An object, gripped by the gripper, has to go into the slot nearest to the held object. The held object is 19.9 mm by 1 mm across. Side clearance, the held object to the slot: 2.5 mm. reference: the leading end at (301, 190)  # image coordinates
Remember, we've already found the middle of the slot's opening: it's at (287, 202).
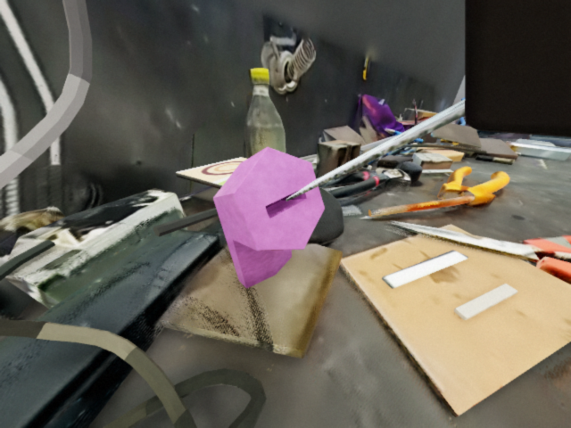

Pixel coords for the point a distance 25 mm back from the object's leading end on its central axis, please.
(347, 166)
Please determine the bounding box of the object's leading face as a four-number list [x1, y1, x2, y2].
[285, 180, 315, 201]
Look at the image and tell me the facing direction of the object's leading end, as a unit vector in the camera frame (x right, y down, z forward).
[-0.50, 0.18, 0.85]
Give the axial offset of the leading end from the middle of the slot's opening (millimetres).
10.9
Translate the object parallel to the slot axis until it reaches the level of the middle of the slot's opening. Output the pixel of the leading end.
(286, 192)
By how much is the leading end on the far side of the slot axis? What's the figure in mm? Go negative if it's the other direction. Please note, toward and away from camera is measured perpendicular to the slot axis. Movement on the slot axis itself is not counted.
-0.2
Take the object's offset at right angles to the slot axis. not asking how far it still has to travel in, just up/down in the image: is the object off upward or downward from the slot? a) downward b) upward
b
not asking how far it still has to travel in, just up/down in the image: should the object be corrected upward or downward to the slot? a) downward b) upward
a
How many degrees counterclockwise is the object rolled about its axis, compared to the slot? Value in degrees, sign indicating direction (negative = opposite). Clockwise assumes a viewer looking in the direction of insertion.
6
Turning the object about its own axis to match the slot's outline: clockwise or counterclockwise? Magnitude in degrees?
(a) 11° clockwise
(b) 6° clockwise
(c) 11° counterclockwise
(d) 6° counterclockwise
b
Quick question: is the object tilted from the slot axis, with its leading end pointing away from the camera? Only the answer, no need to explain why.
Yes
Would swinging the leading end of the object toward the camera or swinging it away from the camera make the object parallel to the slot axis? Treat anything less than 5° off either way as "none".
none
